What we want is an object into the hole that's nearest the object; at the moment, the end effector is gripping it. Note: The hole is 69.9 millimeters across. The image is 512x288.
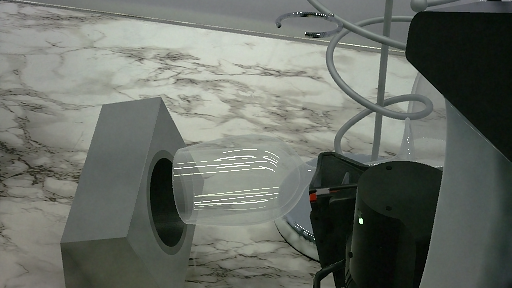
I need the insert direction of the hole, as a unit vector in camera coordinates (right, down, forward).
[-0.95, 0.11, 0.29]
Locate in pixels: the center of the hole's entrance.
(168, 202)
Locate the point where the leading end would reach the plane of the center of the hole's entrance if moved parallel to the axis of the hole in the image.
(167, 187)
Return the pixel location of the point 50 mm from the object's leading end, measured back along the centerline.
(245, 180)
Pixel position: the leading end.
(183, 186)
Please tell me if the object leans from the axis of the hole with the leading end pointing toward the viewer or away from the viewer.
toward
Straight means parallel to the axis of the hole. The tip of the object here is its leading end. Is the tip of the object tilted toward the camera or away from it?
toward
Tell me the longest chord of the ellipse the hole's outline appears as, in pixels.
89 px
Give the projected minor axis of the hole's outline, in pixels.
34 px
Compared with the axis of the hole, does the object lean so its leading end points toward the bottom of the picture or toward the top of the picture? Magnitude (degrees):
0°
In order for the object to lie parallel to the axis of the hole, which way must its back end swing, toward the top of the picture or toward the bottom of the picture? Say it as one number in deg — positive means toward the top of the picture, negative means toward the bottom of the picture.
0
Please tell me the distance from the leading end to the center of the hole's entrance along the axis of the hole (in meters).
0.0133 m
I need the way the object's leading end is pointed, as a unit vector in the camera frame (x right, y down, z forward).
[-0.97, 0.10, 0.20]
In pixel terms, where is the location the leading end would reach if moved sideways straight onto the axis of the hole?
(184, 200)
